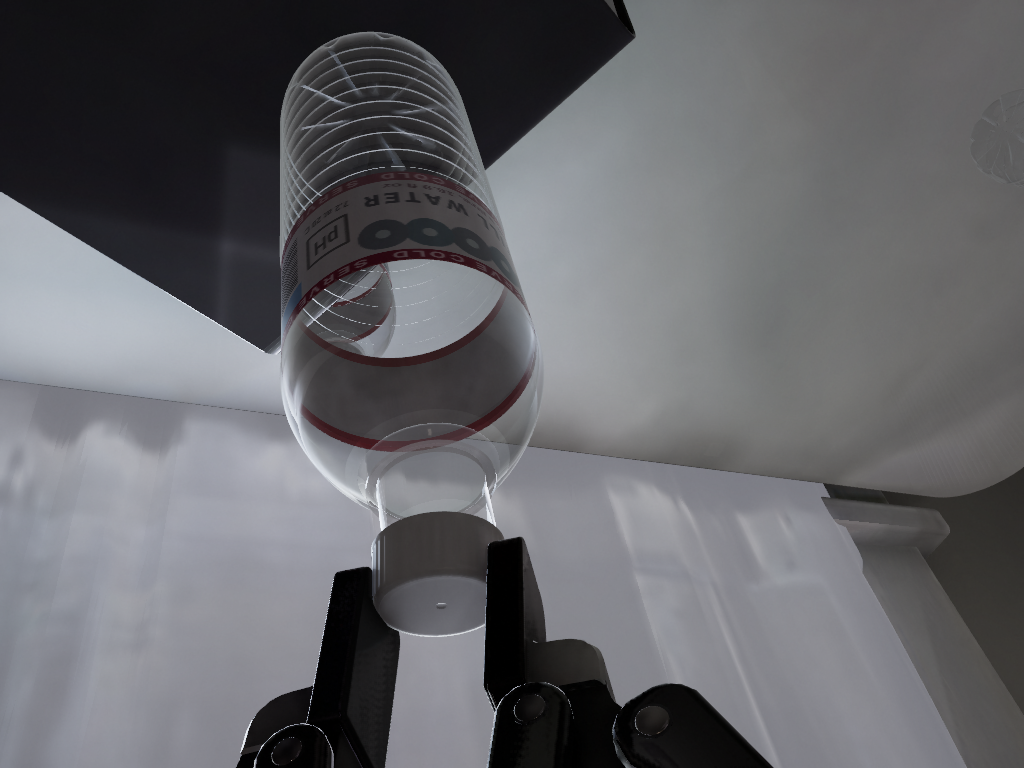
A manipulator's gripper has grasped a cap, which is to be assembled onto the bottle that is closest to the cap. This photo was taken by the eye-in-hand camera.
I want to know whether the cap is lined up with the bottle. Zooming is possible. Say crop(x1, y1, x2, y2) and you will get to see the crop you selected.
crop(310, 350, 590, 630)
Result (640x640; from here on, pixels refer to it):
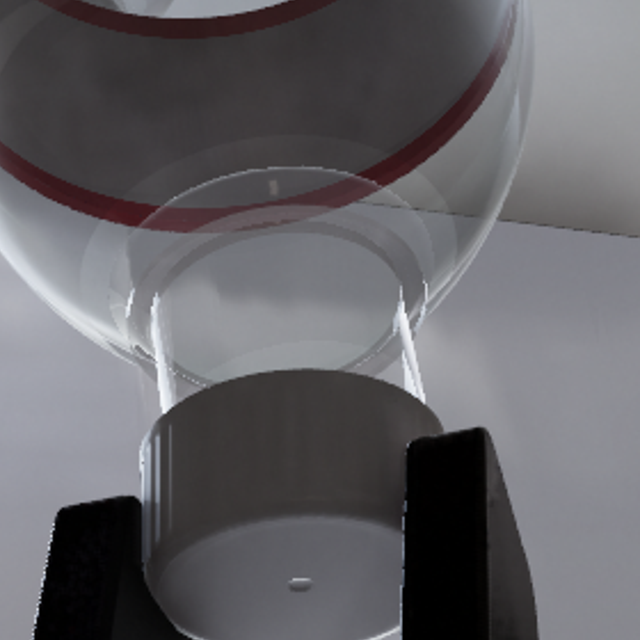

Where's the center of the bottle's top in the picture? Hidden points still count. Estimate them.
x=279, y=320

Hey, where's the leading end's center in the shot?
x=294, y=457

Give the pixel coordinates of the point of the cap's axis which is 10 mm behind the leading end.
x=298, y=556

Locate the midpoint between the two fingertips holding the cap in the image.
x=305, y=544

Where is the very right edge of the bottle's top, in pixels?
x=428, y=295

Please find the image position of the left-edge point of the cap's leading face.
x=140, y=471

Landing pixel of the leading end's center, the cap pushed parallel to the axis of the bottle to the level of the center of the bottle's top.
x=273, y=325

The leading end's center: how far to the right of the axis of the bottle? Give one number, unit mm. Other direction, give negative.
-1

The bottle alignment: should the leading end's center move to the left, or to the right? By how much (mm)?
1 mm right

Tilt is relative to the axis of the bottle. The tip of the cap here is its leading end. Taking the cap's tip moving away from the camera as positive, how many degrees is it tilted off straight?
-4.4°

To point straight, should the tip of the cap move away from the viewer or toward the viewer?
away

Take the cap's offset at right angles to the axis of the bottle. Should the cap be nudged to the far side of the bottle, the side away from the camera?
No

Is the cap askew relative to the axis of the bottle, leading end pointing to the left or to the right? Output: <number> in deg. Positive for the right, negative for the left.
5.2

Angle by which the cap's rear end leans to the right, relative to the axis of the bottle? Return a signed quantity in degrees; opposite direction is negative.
-5.2
